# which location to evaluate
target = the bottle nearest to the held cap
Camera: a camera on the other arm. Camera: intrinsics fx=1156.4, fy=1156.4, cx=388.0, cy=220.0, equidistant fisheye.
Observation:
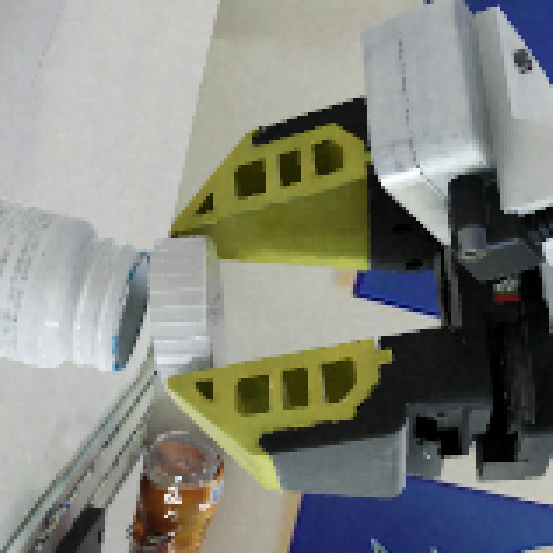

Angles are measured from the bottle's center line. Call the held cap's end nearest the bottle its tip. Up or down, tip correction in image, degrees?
Up 18°
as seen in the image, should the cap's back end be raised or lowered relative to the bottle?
it should be lowered.
